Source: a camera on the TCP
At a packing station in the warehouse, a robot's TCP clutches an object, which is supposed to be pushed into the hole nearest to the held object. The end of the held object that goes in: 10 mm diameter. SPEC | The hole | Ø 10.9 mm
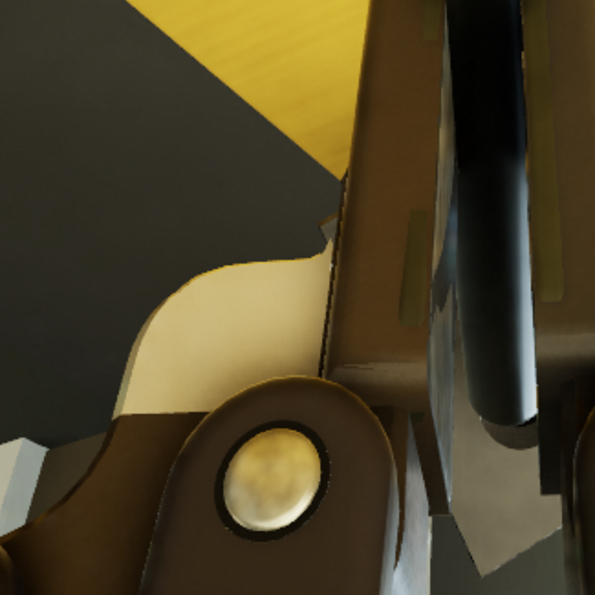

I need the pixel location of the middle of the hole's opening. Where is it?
(520, 402)

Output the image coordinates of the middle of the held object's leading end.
(507, 395)

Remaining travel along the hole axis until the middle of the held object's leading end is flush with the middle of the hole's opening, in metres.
Can't tell exactly when looking along the axis: roughly 0.004 to 0.020 m. A side view would settle it.

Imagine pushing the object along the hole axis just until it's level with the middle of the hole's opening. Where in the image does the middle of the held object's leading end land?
(506, 388)

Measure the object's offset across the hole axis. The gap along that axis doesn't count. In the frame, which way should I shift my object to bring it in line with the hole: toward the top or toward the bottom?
bottom

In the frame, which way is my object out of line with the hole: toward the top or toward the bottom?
top

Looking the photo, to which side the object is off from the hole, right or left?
Left

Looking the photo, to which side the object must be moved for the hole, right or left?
Right

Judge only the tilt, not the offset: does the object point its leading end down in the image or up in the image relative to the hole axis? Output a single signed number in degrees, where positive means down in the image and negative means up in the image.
35

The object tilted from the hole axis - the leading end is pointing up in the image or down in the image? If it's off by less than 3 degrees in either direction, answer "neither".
Down

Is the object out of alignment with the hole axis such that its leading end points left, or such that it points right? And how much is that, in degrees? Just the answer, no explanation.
Right, 3 degrees
